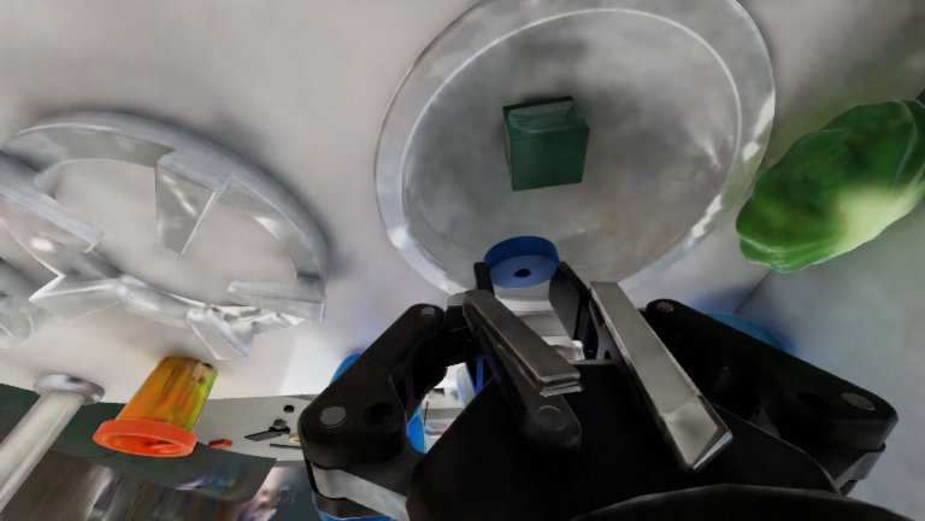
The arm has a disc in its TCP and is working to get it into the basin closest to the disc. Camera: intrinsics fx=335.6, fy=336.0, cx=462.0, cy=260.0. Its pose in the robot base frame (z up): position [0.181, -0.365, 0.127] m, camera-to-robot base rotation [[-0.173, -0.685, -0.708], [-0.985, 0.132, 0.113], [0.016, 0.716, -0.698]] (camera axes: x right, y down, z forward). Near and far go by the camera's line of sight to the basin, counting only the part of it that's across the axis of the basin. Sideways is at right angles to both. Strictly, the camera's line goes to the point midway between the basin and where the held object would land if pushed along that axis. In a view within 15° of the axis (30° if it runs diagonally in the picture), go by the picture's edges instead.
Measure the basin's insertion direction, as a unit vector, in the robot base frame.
[0.00, 0.00, -1.00]
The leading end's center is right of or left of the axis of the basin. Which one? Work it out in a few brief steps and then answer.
Leading end at x=519, y=255, basin at x=559, y=204
Gap along the axis ≈ 7.9 mm
Pushed straight in, it lands at x=517, y=244
Its miss has a component of 51.0 px left
Scale that way ≈ 2.14 px/mm
Offset = 51.0 / 2.14 = 23.8 mm
Answer: Left
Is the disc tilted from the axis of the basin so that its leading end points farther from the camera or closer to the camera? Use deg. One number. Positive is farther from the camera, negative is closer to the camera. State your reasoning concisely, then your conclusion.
If it were straight, the disc would be seen about 46° from end-on
It's seen about 59° from end-on
Its tail end leans 59 - 46 = 13° farther from the camera, so its leading end points closer to the camera
Answer: -13
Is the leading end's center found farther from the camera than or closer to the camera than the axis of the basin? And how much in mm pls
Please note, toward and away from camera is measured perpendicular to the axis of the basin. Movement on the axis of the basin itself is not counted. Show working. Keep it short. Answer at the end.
Leading end at x=519, y=255, basin at x=559, y=204
Gap along the axis ≈ 7.9 mm
Pushed straight in, it lands at x=517, y=244
Its miss has a component of 27.2 px farther from the camera
Scale that way ≈ 1.55 px/mm
Offset = 27.2 / 1.55 = 17.5 mm
Answer: Farther, 17.5 mm
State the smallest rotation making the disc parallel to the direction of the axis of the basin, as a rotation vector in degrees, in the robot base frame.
[-1, 13, 0]
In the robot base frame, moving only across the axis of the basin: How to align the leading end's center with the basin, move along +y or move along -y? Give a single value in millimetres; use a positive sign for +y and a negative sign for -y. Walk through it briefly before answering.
Move right ≈ 23.8 mm, along [0.18, -0.98, 0.00]
Move farther from the camera ≈ -17.5 mm, along [-0.98, -0.18, 0.00]
y: 23.8 × -0.98 + -17.5 × -0.18 = -20.2 mm
Answer: -20.2
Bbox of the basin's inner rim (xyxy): [402, 11, 740, 300]
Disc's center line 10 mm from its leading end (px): x=522, y=273
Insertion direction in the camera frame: [-0.02, -0.72, 0.70]
